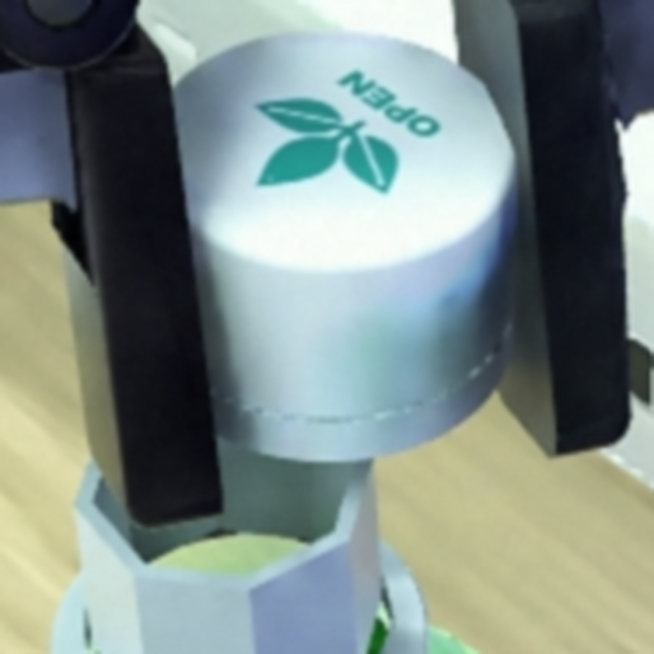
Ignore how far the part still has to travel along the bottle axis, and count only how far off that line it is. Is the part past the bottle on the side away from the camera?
Yes
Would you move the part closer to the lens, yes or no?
Yes
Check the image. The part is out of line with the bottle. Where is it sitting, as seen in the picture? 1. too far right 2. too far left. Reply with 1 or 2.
1
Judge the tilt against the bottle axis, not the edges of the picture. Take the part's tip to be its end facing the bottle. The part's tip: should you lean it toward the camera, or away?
away
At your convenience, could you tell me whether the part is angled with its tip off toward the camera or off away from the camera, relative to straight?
Toward
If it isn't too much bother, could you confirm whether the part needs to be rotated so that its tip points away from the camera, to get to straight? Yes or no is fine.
Yes
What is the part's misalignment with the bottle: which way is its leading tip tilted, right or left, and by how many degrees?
Left, 3 degrees
